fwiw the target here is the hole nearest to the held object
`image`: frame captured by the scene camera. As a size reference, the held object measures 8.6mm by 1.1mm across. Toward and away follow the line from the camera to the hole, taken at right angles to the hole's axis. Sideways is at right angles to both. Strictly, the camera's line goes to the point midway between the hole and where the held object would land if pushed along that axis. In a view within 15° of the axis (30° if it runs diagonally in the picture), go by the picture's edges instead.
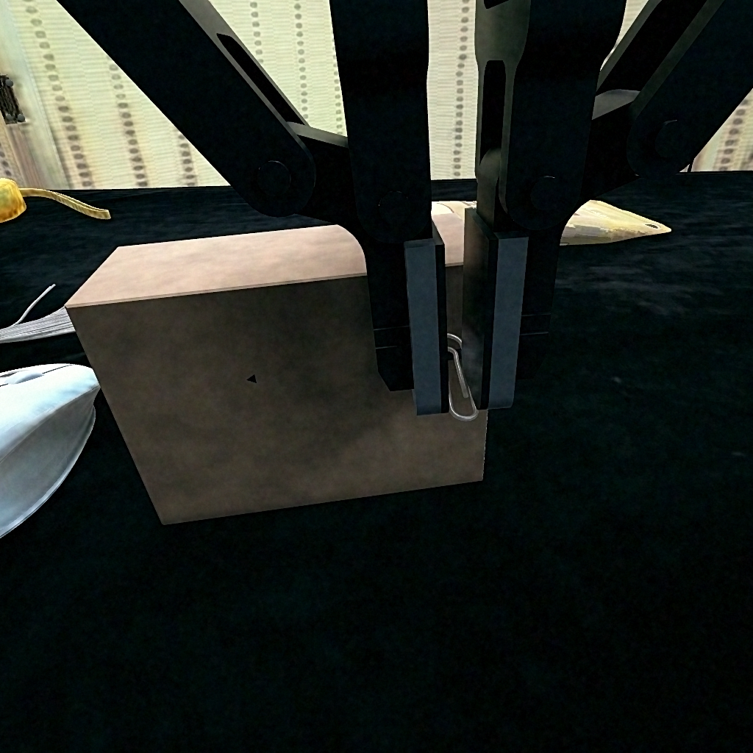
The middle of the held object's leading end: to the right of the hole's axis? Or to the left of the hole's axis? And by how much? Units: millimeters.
right, 3.3 mm

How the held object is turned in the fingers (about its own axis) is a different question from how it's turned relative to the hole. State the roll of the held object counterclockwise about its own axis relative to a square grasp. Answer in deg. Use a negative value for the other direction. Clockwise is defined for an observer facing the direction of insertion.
-11

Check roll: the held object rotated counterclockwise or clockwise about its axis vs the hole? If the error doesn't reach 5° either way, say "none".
clockwise

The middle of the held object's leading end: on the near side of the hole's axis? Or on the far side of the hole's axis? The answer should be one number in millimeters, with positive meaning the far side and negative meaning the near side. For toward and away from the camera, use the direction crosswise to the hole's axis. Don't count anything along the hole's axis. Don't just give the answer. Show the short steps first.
Leading end at [446, 333], hole at [442, 356]
Gap along the axis ≈ 1.4 mm
Pushed straight in, it lands at [444, 331]
Its miss has a component of 21.4 px to the near side
Scale that way ≈ 3.23 px/mm
Offset = 21.4 / 3.23 = 6.6 mm
Final answer: -6.6

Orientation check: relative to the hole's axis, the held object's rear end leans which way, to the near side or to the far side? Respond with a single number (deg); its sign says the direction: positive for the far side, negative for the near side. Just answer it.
7

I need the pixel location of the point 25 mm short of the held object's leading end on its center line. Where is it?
[460, 406]

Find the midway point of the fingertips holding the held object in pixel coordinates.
[456, 361]

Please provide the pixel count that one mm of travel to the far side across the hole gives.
3.1

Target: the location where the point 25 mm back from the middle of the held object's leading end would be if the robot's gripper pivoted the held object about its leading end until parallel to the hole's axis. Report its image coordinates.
[474, 389]
